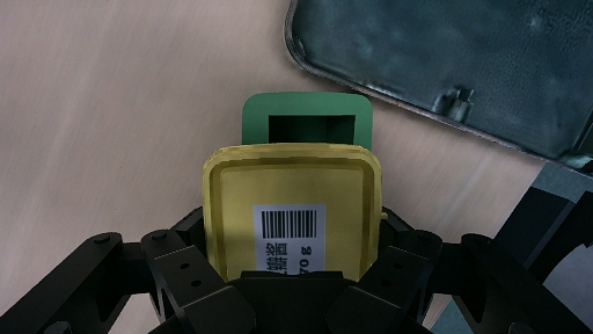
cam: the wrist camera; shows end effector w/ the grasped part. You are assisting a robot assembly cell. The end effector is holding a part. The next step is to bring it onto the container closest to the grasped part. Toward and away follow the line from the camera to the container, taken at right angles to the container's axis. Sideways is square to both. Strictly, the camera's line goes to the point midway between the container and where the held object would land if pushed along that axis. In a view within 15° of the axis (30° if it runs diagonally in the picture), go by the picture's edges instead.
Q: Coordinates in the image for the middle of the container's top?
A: (308, 173)
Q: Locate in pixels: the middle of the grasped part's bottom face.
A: (296, 242)
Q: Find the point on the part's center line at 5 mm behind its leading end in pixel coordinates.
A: (296, 248)
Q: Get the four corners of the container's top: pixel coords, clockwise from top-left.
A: (237, 91), (375, 90), (365, 238), (245, 251)
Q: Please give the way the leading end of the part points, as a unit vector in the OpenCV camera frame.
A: [-0.02, -0.28, 0.96]
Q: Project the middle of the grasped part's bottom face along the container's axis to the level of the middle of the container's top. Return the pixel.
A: (284, 212)
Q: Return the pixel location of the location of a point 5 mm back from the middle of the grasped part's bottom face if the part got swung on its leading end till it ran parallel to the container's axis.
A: (298, 248)
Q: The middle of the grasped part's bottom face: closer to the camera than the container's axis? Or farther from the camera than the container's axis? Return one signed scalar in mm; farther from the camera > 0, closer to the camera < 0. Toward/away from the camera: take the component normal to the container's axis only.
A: +13
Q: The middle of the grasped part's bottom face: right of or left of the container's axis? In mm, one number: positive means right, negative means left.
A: -21
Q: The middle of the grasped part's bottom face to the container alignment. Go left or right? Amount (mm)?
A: 21 mm right
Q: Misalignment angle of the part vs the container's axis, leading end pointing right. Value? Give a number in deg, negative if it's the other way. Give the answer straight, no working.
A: +9
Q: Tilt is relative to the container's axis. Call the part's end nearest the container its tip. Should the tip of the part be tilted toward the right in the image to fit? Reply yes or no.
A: no
